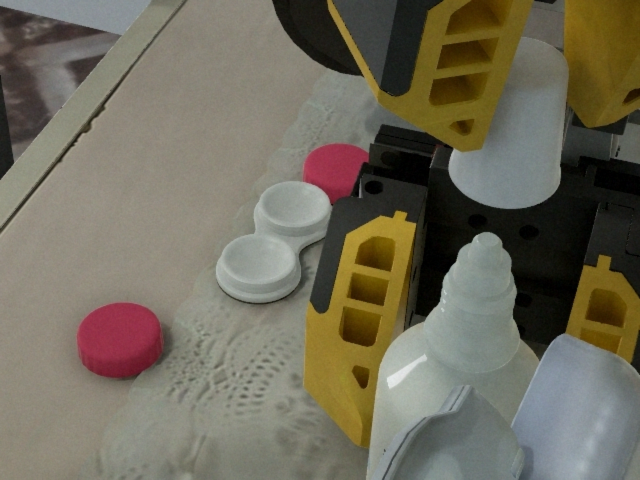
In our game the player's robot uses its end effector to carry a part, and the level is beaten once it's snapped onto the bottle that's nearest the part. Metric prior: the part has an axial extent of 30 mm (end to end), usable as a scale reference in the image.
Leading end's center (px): (504, 173)
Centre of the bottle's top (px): (488, 239)
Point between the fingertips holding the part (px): (519, 120)
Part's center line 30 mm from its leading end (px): (520, 61)
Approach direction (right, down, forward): [-0.03, 0.74, 0.67]
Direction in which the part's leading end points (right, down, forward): [-0.03, 0.74, 0.67]
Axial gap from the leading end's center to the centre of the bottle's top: 22 mm
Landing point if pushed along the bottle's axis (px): (492, 247)
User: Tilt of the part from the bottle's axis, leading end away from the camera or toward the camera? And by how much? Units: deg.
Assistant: 0°
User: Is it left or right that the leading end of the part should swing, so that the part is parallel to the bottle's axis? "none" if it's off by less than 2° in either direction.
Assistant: none
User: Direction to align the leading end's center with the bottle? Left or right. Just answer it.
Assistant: Left
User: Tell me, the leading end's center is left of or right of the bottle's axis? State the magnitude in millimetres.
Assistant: Right, 1 mm
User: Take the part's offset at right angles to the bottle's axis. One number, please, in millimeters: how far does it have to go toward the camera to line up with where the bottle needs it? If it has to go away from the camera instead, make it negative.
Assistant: -3 mm
